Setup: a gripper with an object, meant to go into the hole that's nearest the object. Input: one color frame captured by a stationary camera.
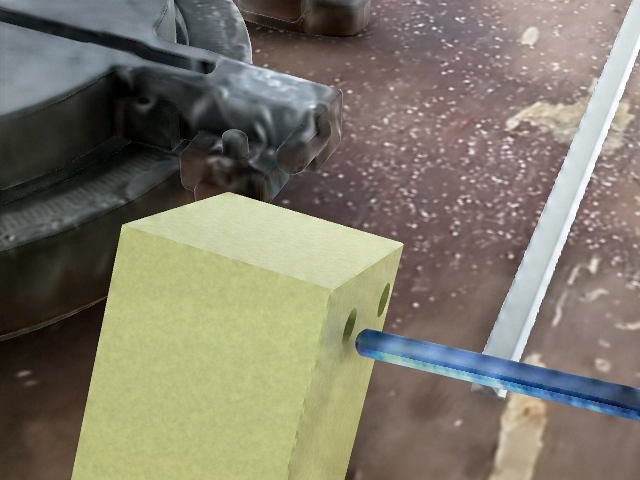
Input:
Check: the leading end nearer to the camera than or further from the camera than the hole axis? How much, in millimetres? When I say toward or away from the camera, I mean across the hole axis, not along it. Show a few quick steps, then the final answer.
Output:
Leading end at (360, 341), hole at (349, 326)
Gap along the axis ≈ 3.2 mm
Pushed straight in, it lands at (350, 338)
Its miss has a component of 4.0 px further from the camera
Scale that way ≈ 0.73 px/mm
Offset = 4.0 / 0.73 = 5.5 mm
Final answer: Further, 5.5 mm

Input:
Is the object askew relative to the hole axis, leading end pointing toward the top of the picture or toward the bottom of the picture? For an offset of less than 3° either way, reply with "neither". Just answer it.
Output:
Down

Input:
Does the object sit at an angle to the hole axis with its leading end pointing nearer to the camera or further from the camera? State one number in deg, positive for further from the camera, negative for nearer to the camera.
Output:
+20

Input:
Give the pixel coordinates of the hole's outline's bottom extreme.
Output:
(343, 346)

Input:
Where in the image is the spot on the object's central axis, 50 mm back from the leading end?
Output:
(522, 378)

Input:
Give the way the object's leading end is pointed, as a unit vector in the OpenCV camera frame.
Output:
[-0.82, -0.15, 0.56]

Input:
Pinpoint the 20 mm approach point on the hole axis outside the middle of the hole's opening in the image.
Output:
(417, 348)

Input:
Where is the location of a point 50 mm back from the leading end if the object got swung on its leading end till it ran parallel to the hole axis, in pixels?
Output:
(533, 396)

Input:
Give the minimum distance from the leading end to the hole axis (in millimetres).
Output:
6.2 mm
